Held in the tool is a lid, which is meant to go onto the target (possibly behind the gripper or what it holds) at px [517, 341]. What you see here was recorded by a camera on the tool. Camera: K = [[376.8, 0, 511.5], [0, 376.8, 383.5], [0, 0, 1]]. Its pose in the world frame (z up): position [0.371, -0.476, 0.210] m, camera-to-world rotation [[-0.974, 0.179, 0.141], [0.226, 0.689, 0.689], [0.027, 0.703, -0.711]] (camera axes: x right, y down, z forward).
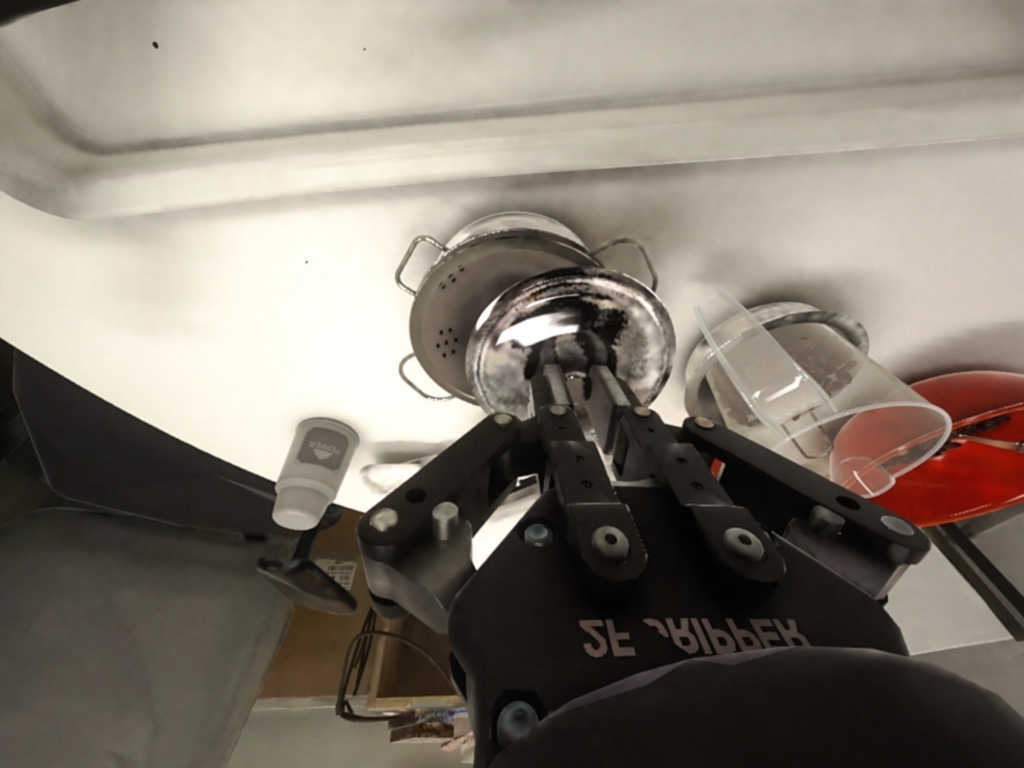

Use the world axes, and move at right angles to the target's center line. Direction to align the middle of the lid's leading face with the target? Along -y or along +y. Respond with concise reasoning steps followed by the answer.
Move right ≈ -22.5 mm, along [-1.00, 0.07, 0.00]
Move farther from the camera ≈ -11.8 mm, along [0.07, 1.00, 0.00]
y: -22.5 × 0.07 + -11.8 × 1.0 = -13.4 mm
=> -y

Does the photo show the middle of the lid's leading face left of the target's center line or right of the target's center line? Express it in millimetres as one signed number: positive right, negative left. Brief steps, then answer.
Leading end at (569, 367), target at (517, 341)
Gap along the axis ≈ 9.9 mm
Pushed straight on, it lands at (566, 353)
Its miss has a component of 47.1 px right
Scale that way ≈ 2.09 px/mm
Offset = 47.1 / 2.09 = 22.5 mm
=> 22.5

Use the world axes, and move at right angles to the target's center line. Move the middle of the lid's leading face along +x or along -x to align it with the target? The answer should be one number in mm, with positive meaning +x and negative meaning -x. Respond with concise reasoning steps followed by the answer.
Move right ≈ -22.5 mm, along [-1.00, 0.07, 0.00]
Move farther from the camera ≈ -11.8 mm, along [0.07, 1.00, 0.00]
x: -22.5 × -1.0 + -11.8 × 0.07 = 21.7 mm
=> 21.7

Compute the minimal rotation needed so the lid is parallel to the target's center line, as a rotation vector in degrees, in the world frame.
[-8, 1, 0]

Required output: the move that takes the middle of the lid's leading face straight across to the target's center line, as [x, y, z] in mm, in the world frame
[21.6, -13.4, 0.0]

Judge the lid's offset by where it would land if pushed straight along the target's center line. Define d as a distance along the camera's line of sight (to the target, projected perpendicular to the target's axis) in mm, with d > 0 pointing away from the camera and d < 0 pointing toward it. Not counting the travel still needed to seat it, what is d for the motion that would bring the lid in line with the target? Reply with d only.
-11.8

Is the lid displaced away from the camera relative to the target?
Yes

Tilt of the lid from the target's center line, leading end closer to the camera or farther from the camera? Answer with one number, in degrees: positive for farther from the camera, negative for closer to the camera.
8

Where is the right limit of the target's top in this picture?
(625, 326)

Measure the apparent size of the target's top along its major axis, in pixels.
217 px

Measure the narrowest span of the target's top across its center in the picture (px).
174 px

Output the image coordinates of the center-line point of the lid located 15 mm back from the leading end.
(573, 386)

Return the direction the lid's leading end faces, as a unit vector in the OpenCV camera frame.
[-0.02, -0.60, 0.80]

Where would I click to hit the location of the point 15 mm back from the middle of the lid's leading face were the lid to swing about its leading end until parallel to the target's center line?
(573, 390)

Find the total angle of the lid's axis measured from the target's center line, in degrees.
8°

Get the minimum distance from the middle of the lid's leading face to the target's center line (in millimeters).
25.5 mm
